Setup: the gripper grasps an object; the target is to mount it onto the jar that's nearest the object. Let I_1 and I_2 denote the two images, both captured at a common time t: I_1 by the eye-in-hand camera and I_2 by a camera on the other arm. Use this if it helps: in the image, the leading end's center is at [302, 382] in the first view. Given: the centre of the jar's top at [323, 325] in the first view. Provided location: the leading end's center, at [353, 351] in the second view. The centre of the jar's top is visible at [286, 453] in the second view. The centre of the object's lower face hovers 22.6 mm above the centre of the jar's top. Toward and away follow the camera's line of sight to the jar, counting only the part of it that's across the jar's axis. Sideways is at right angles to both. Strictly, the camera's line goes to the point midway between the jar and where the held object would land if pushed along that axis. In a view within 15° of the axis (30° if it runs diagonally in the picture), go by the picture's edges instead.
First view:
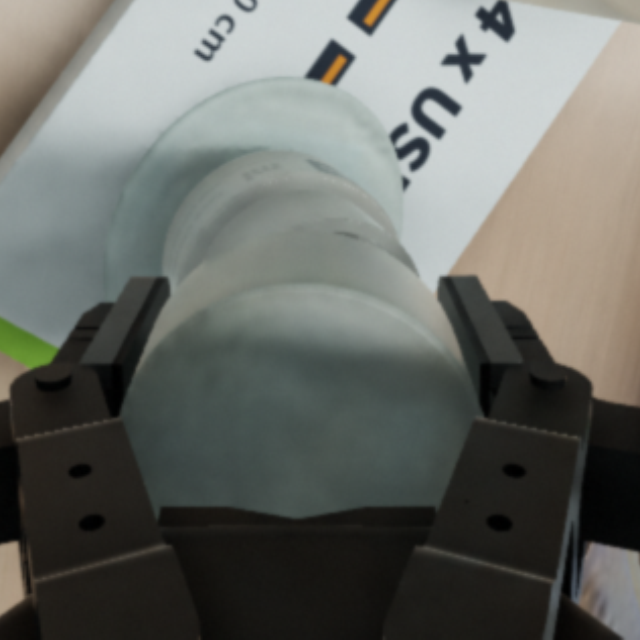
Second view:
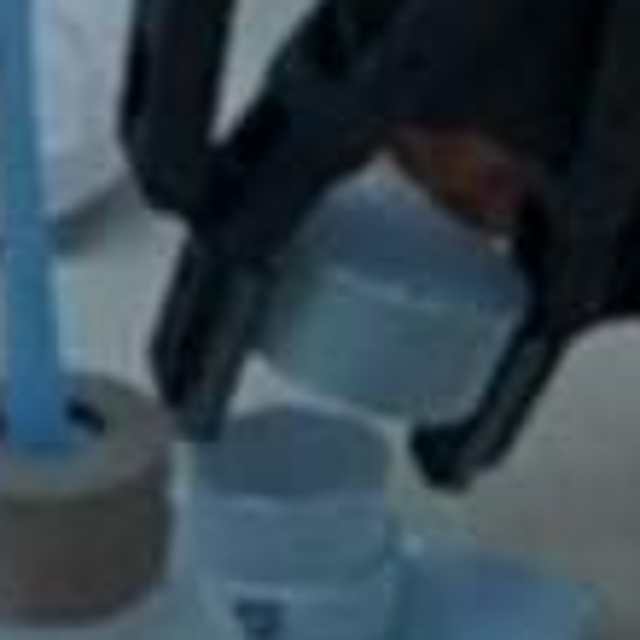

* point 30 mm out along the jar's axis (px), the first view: [385, 406]
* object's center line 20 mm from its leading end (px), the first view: [301, 451]
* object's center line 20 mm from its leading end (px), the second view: [395, 257]
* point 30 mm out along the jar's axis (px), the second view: [296, 317]
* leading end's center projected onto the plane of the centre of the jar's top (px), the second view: [343, 452]
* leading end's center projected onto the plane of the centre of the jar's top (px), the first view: [266, 322]
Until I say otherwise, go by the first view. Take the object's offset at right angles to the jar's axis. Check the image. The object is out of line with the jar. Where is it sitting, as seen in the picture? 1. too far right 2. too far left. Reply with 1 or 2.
2
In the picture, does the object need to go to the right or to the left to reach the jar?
It needs to go to the right.
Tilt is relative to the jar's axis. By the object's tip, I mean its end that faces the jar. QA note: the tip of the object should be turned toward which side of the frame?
Left
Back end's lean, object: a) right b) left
b
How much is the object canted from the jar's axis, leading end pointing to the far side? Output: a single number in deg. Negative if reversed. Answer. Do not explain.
11.4
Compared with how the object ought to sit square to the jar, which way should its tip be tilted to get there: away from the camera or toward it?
Toward it
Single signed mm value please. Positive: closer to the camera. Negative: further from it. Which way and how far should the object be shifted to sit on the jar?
-8.1
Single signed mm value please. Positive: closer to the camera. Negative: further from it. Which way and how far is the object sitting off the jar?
8.1
